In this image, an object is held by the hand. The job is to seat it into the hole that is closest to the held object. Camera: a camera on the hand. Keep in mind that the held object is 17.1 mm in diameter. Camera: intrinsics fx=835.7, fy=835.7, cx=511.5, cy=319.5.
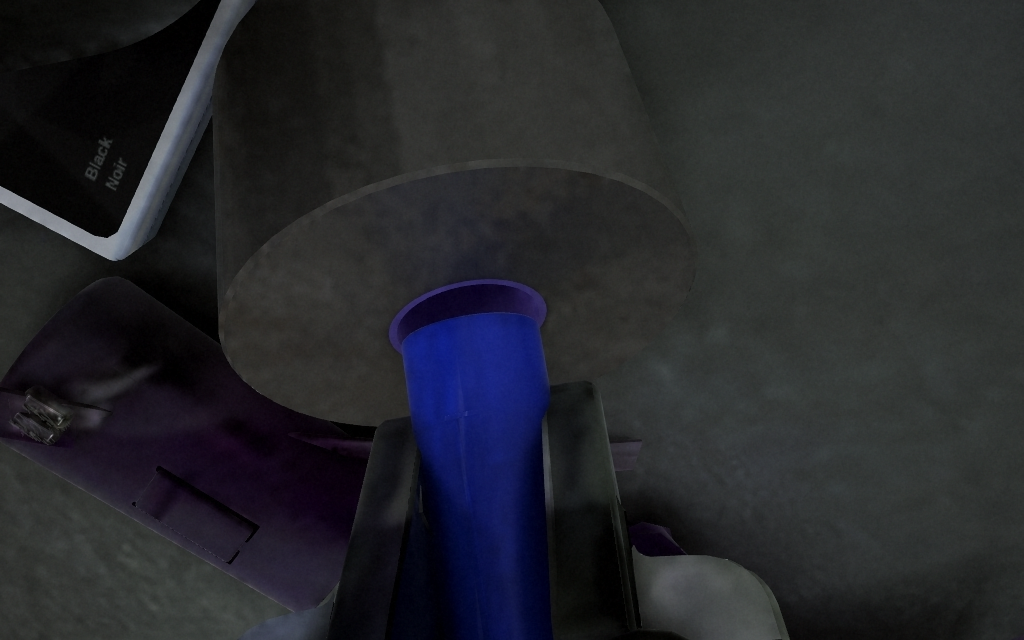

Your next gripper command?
Tilt the object's back end 3 degrees right and 13 degrees towards the camera, pivoting on its leading end. Move the object 8.9 mm away from the camera. Then guide it straight in.

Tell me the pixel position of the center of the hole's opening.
(468, 325)

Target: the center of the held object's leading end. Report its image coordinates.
(470, 335)

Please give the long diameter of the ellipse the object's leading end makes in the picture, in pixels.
139

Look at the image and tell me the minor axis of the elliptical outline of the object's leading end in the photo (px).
39

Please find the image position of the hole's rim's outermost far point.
(475, 358)

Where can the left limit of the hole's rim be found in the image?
(397, 339)

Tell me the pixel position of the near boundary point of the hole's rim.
(460, 286)

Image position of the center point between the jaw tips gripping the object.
(504, 462)

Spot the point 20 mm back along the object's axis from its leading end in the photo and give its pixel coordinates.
(495, 498)

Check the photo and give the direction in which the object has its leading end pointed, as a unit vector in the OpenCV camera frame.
[-0.16, -0.94, 0.29]

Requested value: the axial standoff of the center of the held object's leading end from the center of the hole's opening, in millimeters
6.6

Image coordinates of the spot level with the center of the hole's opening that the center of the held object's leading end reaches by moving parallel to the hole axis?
(461, 290)

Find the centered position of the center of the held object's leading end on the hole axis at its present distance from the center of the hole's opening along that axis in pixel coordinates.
(477, 367)
